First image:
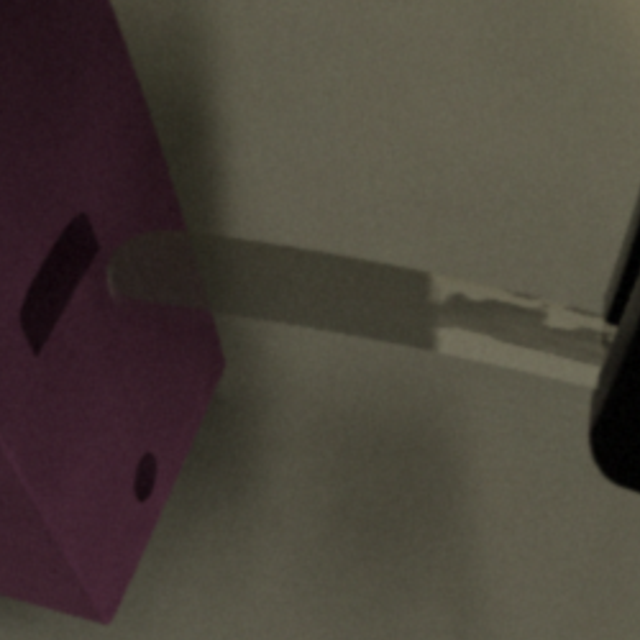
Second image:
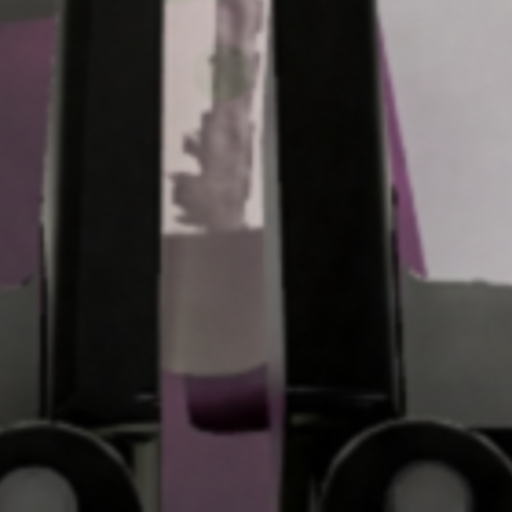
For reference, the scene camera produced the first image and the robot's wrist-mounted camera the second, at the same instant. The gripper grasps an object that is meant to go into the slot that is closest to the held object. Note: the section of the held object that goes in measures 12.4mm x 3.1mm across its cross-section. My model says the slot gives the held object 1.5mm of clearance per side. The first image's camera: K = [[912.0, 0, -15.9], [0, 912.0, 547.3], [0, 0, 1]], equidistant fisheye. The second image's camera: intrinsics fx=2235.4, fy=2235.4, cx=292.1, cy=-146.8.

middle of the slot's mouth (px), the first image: (59, 277)
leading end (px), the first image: (113, 260)
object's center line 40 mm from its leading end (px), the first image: (525, 348)
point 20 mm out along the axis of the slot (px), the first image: (262, 294)
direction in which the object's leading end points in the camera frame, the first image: [-0.84, -0.28, 0.46]
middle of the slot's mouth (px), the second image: (270, 396)
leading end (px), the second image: (204, 365)
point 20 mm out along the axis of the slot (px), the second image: (282, 329)
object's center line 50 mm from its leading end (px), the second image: (217, 91)
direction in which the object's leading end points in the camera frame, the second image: [-0.05, 0.58, 0.81]
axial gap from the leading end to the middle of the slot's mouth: 2.4 mm
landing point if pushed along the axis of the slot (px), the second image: (203, 373)
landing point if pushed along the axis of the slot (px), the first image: (92, 259)

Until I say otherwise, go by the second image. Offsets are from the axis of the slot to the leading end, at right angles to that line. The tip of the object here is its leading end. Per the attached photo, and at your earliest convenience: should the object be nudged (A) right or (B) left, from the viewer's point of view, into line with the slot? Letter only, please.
A

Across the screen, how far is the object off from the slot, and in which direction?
6.4 mm to the left

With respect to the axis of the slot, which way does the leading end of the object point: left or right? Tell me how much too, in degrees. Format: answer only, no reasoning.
right, 1°

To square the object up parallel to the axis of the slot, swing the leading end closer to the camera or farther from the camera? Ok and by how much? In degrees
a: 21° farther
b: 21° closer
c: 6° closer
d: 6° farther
d

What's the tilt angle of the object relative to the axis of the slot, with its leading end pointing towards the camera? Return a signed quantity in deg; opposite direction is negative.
6

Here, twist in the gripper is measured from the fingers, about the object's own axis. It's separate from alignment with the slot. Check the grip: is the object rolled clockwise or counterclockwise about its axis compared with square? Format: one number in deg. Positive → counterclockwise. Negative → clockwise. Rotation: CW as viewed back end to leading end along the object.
-2

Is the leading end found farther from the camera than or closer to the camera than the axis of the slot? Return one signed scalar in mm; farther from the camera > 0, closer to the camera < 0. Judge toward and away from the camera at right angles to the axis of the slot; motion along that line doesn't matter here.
1.4

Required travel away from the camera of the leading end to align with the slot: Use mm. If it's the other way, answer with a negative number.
-1.4

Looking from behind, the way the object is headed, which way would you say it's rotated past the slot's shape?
Clockwise.

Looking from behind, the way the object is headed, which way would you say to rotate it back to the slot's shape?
Counterclockwise.

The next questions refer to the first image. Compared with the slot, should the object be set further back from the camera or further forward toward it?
Further forward

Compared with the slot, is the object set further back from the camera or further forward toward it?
Further back
